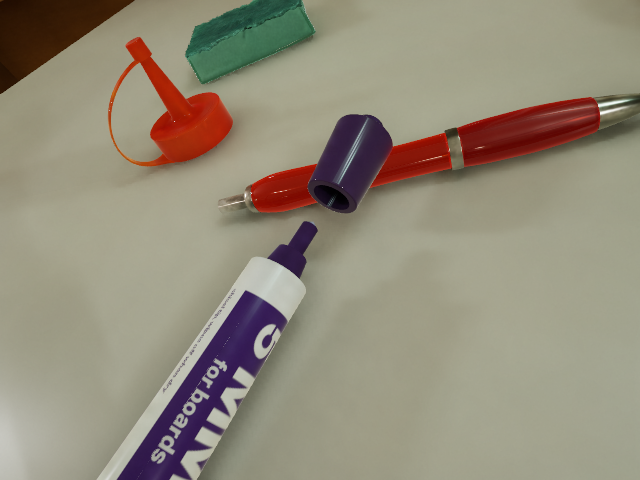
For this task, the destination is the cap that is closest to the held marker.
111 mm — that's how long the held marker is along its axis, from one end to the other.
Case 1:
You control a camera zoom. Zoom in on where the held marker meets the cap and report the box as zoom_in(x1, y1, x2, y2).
zoom_in(250, 180, 400, 330)
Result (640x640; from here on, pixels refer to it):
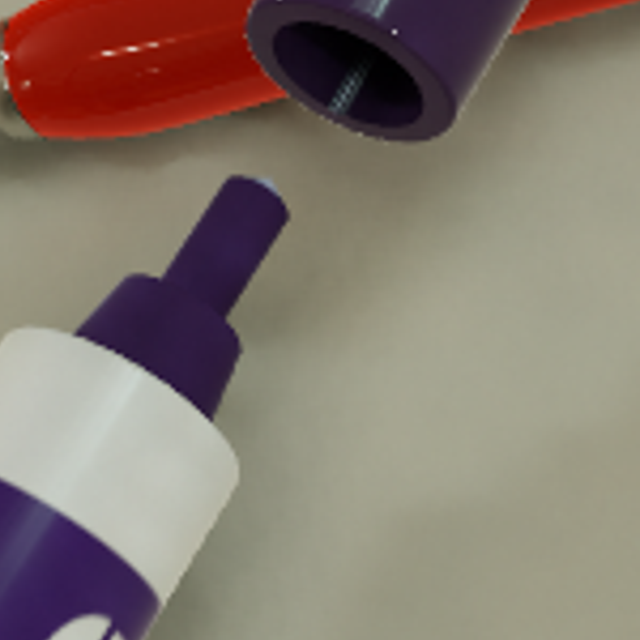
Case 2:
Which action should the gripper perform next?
Tilt the held marker's back end 4° right and 5° away from the camera, pivoting on its leading end. Move the held marker 0.3 cm towards the camera. Then slide it straight in.
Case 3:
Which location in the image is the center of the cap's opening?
(347, 75)
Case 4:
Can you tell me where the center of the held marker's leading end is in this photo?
(270, 178)
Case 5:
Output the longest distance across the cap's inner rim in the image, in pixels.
167 px
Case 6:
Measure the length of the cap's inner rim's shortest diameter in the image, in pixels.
77 px
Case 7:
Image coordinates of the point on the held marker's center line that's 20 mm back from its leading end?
(115, 420)
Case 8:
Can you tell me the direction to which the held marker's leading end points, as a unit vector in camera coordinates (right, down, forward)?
[0.47, -0.77, 0.43]
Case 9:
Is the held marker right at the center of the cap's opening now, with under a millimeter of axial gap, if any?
no
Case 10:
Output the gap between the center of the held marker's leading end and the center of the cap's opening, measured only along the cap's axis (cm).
0.8 cm
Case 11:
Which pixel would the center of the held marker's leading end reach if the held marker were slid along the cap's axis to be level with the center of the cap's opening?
(320, 87)
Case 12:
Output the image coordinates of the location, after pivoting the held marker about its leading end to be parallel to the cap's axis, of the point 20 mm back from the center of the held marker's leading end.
(129, 436)
